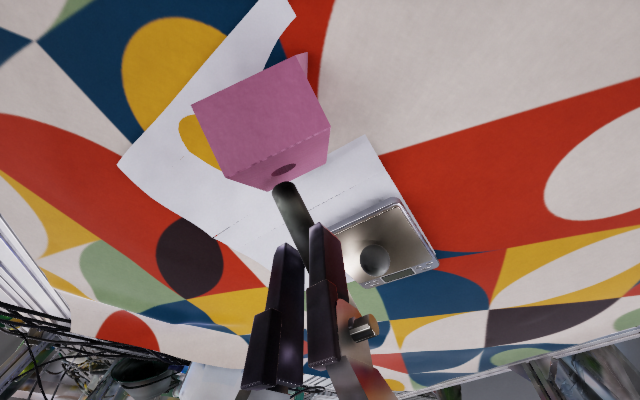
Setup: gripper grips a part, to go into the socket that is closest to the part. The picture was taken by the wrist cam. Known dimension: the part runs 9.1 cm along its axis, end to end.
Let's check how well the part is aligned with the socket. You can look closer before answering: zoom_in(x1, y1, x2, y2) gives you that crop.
zoom_in(210, 140, 340, 270)
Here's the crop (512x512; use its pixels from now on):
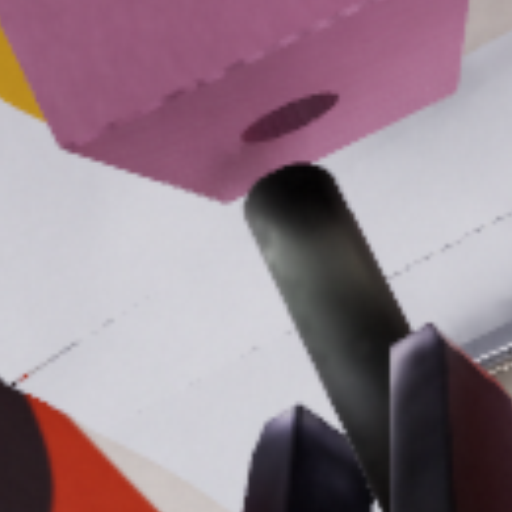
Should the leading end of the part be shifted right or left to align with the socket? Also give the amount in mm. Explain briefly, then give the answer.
Leading end at (278, 174), socket at (290, 118)
Gap along the axis ≈ 6.5 mm
Pushed straight in, it lands at (260, 137)
Its miss has a component of 35.4 px left
Scale that way ≈ 6.44 px/mm
Offset = 35.4 / 6.44 = 5.5 mm
So: Right, 5.5 mm
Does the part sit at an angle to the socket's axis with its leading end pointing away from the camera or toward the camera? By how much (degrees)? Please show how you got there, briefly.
If it were straight, the part would be seen about 79° from end-on
It's seen about 67° from end-on
Its back end leans 79 - 67 = 12° toward the camera, so its leading end points away from the camera
So: Away, 12°
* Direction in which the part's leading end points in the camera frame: [-0.46, -0.86, 0.24]
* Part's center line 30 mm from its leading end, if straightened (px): (361, 346)
